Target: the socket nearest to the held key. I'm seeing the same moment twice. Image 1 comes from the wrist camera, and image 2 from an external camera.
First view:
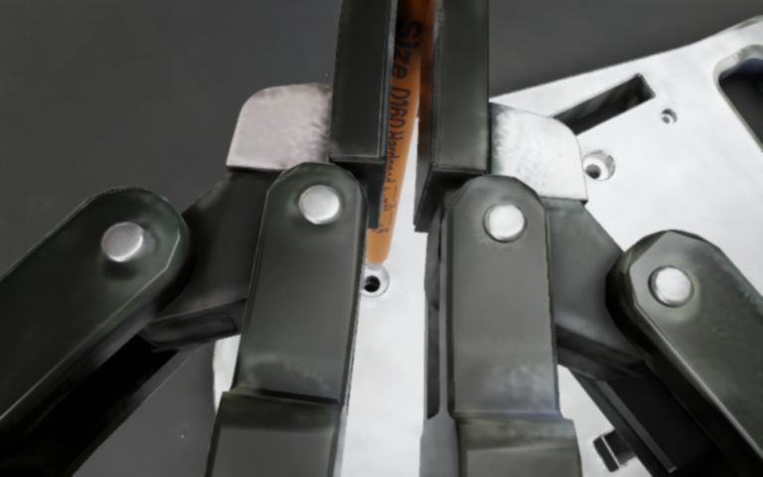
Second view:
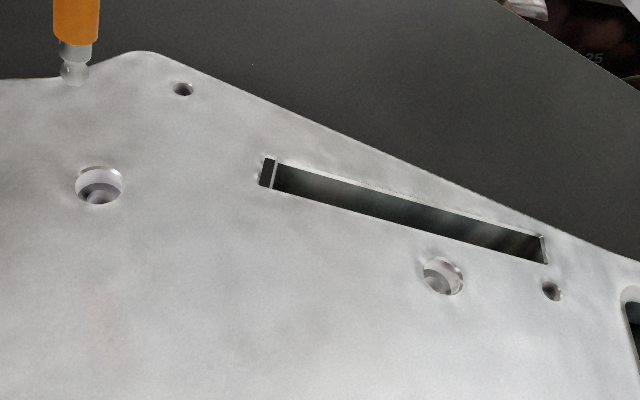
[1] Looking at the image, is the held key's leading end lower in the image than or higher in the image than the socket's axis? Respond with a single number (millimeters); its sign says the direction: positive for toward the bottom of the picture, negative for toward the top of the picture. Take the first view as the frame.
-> 5

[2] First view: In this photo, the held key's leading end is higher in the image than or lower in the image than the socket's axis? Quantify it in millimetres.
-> 5 mm lower

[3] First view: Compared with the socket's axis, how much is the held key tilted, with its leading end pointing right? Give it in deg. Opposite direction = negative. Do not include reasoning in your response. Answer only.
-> -1

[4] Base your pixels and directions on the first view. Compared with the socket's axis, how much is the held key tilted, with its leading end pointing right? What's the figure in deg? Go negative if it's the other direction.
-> -1

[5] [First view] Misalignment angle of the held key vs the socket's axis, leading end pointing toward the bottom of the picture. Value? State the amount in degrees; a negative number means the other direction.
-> 5

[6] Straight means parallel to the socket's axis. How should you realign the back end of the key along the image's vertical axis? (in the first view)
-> Tilt it down

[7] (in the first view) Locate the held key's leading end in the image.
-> (374, 264)

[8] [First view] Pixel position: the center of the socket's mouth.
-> (372, 279)

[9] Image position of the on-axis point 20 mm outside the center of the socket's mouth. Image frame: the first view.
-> (373, 265)

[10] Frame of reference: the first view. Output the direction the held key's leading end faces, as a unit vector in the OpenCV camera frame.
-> [-0.06, 0.38, 0.92]

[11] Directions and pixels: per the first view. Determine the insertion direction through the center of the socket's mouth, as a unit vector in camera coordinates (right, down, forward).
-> [-0.04, 0.29, 0.96]

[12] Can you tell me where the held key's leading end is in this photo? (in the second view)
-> (74, 80)

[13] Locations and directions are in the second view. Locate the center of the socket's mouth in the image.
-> (99, 184)

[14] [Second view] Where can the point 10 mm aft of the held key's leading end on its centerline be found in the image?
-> (75, 39)

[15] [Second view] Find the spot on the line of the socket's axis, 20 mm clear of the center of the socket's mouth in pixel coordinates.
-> (96, 133)

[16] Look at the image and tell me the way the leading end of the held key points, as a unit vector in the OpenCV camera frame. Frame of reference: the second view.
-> [-0.35, 0.63, 0.70]

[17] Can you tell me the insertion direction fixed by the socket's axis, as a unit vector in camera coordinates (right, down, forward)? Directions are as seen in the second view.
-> [-0.28, 0.59, 0.75]

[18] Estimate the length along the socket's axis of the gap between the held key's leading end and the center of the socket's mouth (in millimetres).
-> 39

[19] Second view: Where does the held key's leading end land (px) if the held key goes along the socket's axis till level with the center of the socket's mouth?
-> (84, 193)

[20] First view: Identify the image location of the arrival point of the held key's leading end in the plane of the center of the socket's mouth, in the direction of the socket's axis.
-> (371, 292)

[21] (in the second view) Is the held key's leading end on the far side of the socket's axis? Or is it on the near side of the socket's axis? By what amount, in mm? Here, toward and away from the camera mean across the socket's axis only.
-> 3 mm to the near side
